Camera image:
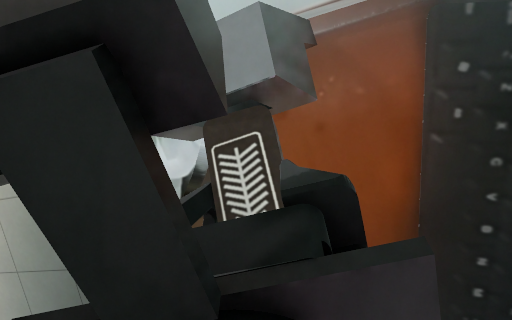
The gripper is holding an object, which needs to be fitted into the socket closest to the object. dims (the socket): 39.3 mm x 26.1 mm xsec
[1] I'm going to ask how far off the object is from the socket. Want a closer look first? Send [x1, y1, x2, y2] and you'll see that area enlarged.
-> [140, 70, 320, 250]
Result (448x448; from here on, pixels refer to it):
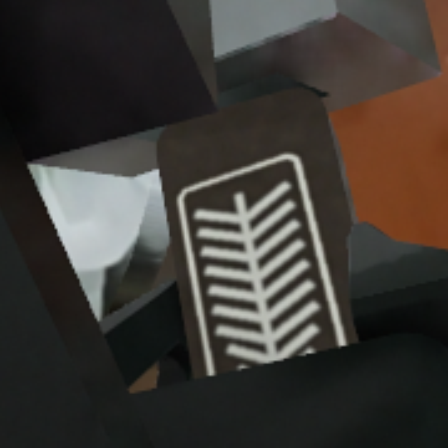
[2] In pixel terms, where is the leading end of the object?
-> (245, 122)
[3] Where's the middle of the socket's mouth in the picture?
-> (222, 113)
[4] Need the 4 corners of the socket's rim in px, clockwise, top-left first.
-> (109, 132), (276, 72), (331, 94), (178, 146)
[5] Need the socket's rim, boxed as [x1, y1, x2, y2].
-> [109, 72, 331, 146]
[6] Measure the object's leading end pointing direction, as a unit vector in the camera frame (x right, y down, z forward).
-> [-0.21, -0.94, 0.27]
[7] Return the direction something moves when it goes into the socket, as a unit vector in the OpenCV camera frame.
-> [-0.21, -0.97, 0.14]
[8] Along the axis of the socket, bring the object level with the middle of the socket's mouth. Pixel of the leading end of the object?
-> (242, 109)
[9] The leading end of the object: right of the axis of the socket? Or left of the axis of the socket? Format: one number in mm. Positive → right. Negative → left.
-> 4.3
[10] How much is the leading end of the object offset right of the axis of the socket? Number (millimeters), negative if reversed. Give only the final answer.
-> 4.3
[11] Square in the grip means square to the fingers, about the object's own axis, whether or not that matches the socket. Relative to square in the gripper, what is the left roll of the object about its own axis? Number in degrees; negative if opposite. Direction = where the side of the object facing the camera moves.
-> -1
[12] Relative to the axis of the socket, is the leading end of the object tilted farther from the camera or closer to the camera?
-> Farther
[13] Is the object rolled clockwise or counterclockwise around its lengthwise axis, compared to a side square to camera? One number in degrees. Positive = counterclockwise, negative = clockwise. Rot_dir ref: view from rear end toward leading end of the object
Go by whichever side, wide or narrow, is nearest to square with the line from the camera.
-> 8
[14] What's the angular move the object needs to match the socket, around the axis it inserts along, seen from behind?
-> 18 degrees counterclockwise
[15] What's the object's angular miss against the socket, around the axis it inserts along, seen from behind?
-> 18 degrees clockwise
